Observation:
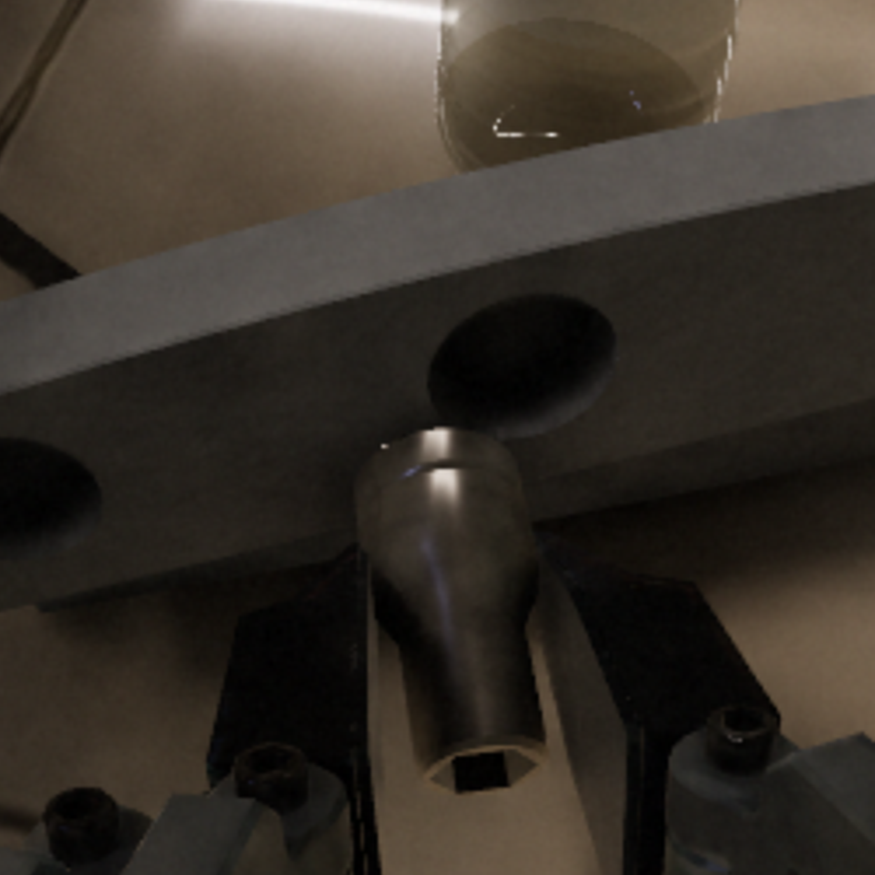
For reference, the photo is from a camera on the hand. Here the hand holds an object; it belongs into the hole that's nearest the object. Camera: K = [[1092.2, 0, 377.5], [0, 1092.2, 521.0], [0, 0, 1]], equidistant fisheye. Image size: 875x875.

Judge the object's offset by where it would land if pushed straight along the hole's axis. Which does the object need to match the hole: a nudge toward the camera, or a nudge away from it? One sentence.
It needs a nudge toward the camera.

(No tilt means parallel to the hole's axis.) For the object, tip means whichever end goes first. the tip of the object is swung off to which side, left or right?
right

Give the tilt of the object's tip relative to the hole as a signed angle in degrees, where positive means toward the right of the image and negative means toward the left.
+3°

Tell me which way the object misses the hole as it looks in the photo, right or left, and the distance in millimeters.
Left, 14.4 millimeters

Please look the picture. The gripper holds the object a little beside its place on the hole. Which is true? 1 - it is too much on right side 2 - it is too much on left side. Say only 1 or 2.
2
